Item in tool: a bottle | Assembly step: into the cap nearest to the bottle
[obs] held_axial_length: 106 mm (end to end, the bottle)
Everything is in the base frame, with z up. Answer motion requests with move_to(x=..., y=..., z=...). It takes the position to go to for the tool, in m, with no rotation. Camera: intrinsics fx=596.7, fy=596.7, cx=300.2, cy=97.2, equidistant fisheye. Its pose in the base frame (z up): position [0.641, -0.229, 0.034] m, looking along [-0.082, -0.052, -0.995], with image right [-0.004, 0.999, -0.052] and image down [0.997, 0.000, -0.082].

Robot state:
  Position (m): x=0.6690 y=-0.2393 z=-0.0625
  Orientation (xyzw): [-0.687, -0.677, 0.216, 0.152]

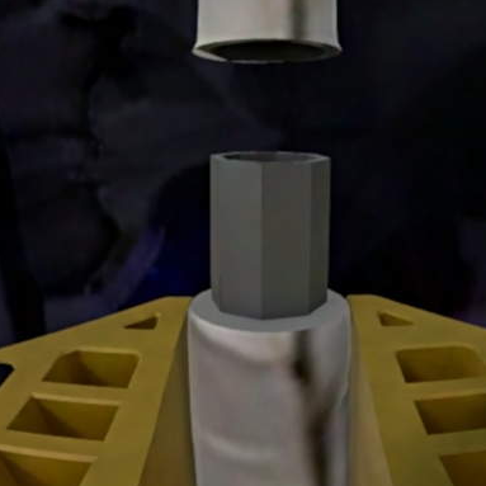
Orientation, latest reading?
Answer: [-0.687, -0.677, 0.216, 0.152]
